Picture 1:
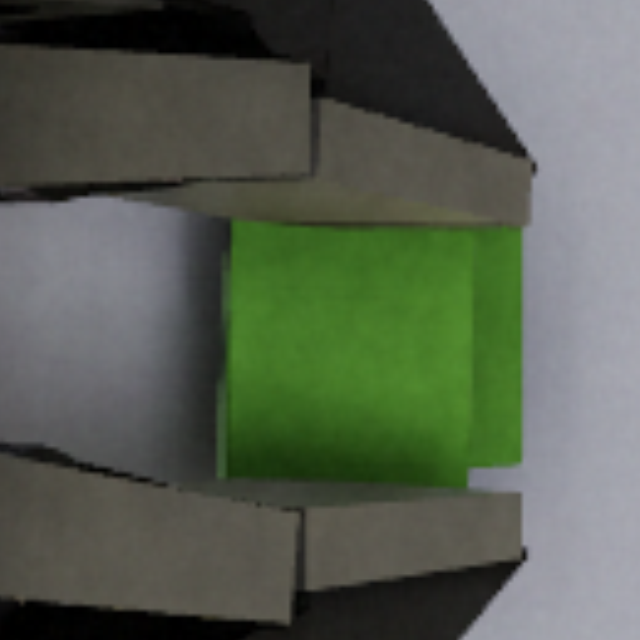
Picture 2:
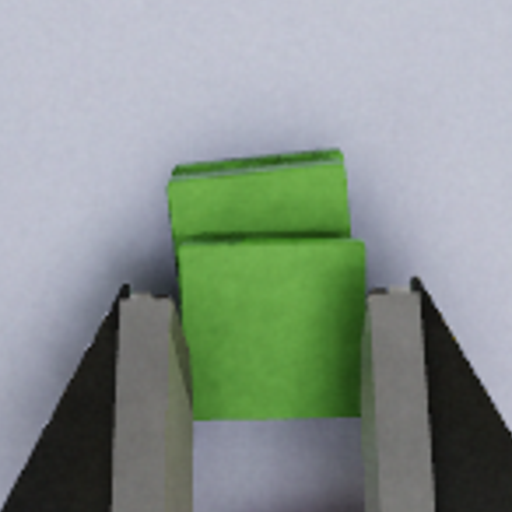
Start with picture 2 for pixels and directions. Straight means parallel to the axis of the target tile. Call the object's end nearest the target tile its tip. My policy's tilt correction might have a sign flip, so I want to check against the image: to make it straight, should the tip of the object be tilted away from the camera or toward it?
The tip should be tilted toward the camera.

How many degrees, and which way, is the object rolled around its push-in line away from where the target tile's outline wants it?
4° clockwise.

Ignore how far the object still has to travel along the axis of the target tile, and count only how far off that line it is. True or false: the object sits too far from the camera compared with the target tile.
True
